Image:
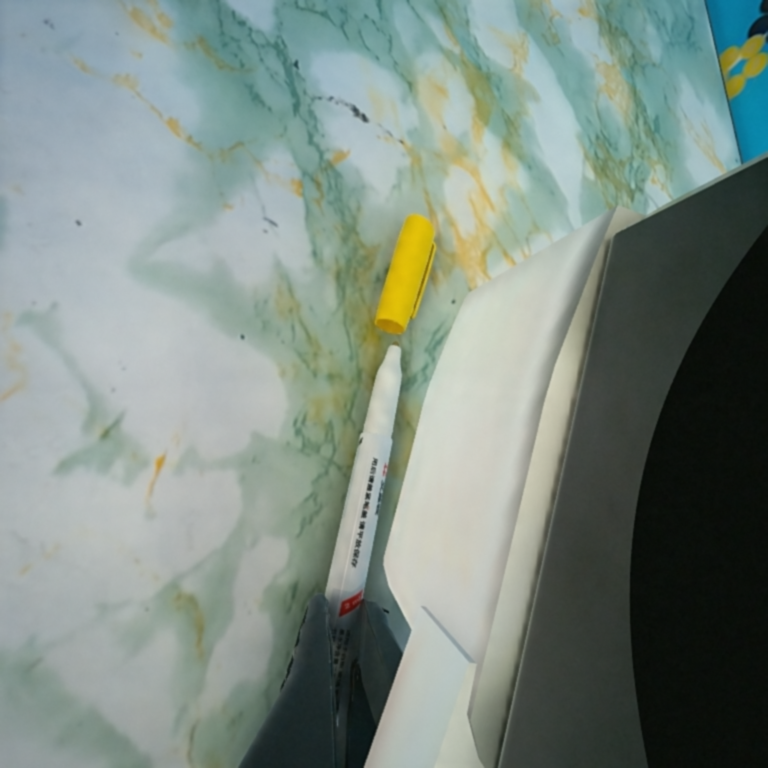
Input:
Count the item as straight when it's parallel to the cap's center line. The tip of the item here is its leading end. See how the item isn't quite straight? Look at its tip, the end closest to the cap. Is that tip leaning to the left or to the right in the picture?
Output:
Left
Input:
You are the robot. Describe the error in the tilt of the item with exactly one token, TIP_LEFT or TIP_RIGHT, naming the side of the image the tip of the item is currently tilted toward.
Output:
TIP_LEFT
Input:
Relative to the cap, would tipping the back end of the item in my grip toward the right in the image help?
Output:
No
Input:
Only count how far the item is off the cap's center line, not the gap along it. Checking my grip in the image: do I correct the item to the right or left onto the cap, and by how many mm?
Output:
Left, 3.5 mm
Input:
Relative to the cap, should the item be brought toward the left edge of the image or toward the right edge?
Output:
It should be brought toward the left edge.
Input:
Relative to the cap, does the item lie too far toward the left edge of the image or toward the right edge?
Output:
It lies too far toward the right edge.
